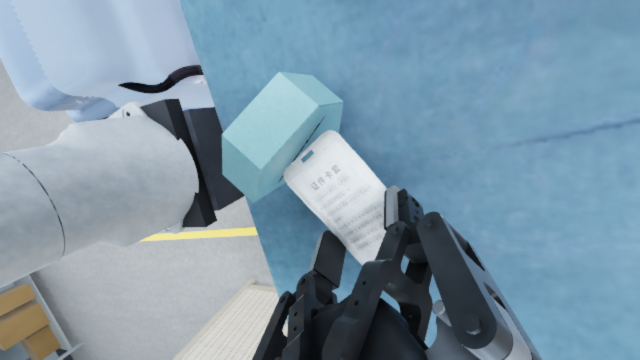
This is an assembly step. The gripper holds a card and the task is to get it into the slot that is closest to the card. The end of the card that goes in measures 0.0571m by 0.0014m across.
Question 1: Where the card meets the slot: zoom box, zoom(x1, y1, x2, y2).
zoom(240, 80, 480, 320)
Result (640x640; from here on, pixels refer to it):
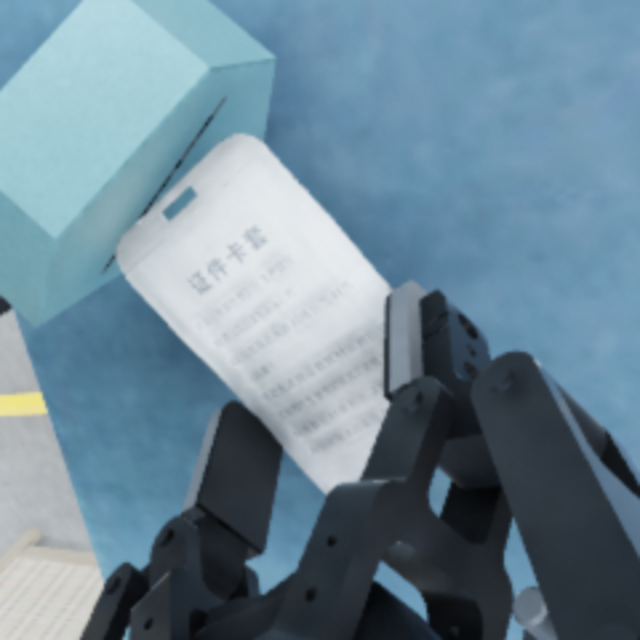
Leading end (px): (167, 192)
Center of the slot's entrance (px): (158, 192)
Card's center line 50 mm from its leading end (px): (297, 333)
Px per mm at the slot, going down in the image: 3.7
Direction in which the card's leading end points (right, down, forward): [-0.67, -0.74, -0.06]
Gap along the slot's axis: 3.8 mm
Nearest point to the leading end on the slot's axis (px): (169, 201)
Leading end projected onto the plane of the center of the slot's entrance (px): (156, 182)
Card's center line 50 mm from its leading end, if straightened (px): (315, 321)
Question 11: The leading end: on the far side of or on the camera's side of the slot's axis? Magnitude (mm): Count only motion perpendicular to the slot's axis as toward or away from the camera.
Can't tell exactly from this view: probably between 20.0 mm to the camera's side and 6.0 mm to the camera's side. A closer look or another angle would help.
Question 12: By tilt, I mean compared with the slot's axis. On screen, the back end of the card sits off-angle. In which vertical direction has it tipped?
Down
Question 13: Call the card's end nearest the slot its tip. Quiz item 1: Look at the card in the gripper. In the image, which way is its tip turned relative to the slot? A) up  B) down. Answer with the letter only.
A
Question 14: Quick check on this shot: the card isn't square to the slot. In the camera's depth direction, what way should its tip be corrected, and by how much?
Away from the camera, 9°
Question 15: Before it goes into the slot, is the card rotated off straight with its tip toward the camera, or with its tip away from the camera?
It's rotated with its tip toward the camera.
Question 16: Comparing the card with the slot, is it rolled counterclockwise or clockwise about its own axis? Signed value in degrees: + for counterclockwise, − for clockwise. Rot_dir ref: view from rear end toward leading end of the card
+4
